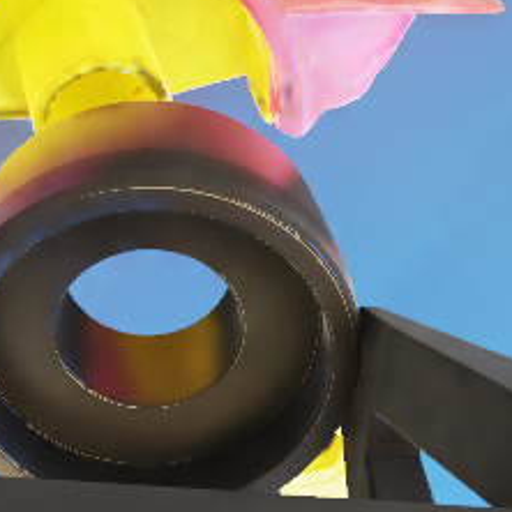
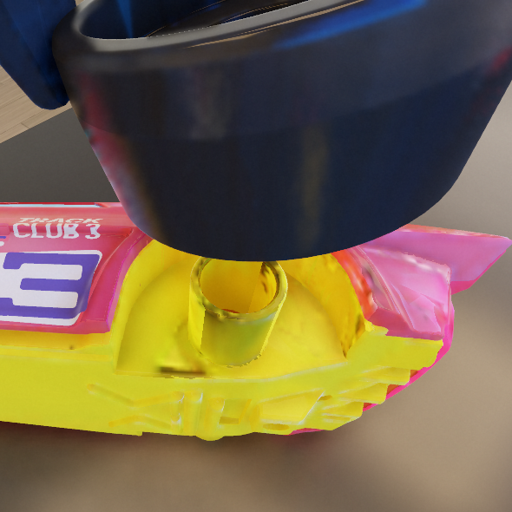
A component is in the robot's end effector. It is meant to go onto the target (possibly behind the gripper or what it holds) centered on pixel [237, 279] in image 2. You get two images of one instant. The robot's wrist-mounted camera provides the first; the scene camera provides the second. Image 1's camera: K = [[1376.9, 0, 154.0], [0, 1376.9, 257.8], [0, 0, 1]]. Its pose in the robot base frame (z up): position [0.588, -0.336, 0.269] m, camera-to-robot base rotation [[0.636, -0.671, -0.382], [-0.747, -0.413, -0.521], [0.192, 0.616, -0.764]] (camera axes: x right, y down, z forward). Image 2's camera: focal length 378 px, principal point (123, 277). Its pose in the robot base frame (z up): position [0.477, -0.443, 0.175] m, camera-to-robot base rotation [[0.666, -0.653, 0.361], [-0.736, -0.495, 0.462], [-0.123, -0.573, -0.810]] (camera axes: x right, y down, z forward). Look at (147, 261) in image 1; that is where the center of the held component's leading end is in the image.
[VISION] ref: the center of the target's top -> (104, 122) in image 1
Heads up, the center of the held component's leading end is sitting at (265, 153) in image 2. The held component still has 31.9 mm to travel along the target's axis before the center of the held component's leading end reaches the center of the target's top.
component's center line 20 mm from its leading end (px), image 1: (149, 354)
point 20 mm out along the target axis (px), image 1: (130, 205)
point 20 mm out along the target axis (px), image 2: (252, 212)
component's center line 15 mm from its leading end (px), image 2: (261, 38)
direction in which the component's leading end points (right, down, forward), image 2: [0.29, 0.66, 0.69]
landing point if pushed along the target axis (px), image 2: (238, 279)
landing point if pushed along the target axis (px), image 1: (105, 122)
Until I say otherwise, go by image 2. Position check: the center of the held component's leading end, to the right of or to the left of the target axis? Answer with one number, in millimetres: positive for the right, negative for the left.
0
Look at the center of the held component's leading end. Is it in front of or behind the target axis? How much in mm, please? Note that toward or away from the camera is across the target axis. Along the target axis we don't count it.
0 mm
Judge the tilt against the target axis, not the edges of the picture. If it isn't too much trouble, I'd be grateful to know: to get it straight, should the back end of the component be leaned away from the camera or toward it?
Toward
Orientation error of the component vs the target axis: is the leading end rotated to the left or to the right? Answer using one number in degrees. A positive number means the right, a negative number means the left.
+12
